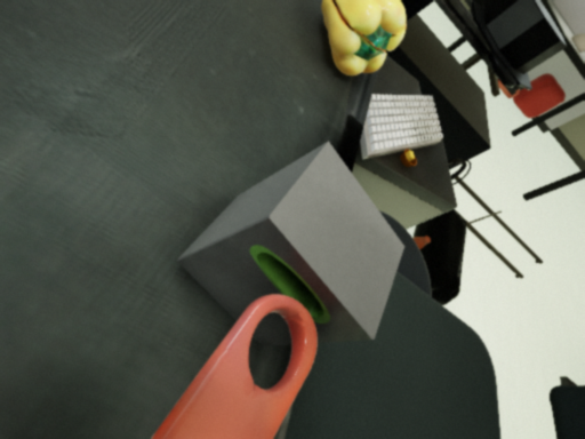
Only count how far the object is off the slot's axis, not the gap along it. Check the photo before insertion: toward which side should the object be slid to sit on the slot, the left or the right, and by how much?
The left, 4.7 mm
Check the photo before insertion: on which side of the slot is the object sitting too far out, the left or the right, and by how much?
The right, 4.7 mm
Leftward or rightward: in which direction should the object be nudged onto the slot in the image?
Leftward
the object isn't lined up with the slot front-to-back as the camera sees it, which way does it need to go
forward, toward the camera
